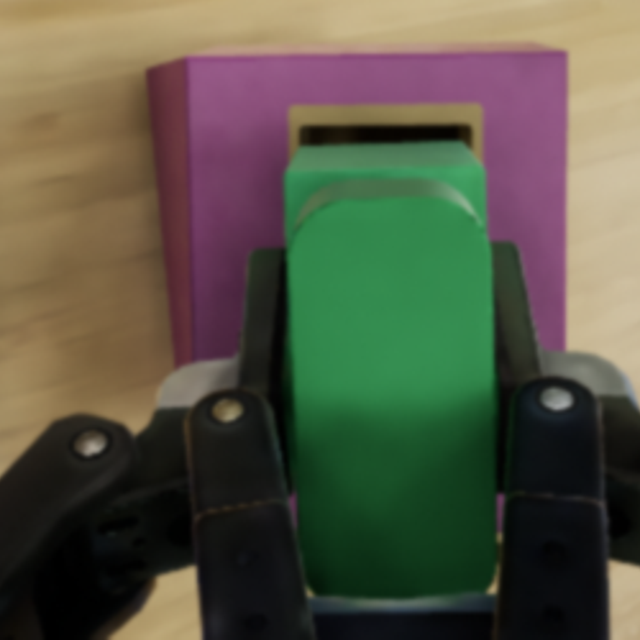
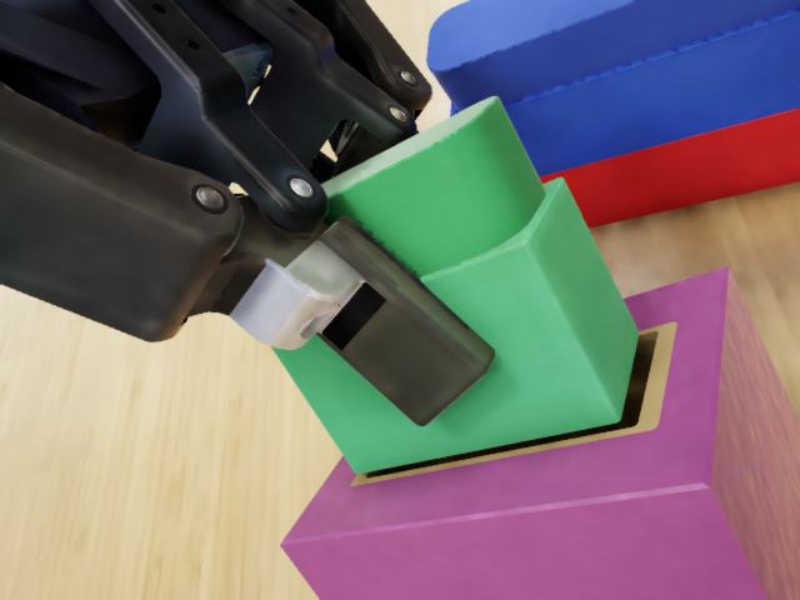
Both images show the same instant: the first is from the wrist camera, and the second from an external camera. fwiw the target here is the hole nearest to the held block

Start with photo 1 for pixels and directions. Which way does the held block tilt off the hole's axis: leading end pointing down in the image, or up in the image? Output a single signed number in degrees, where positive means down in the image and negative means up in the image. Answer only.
1.1

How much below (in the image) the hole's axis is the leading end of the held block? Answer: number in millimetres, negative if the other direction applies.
3

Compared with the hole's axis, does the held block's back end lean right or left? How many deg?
0.5° right

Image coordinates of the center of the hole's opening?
(386, 293)

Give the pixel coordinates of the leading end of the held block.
(385, 310)

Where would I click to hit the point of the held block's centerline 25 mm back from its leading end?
(388, 346)

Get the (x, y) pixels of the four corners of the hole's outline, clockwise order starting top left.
(298, 125), (472, 123), (472, 458), (303, 457)

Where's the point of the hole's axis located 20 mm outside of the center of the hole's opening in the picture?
(387, 322)

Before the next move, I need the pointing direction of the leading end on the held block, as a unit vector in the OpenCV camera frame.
[0.05, -0.09, 0.99]

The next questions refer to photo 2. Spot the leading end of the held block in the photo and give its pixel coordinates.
(492, 405)

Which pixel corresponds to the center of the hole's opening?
(506, 407)

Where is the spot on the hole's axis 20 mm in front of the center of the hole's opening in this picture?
(461, 332)

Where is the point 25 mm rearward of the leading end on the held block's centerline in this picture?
(438, 311)

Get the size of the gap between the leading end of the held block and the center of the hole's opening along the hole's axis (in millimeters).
1

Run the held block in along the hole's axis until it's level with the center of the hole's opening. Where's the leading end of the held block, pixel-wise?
(494, 409)

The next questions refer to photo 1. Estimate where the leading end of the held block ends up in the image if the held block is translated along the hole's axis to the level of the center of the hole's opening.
(385, 309)

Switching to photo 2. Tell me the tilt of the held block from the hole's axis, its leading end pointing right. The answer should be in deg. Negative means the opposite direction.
-0.6
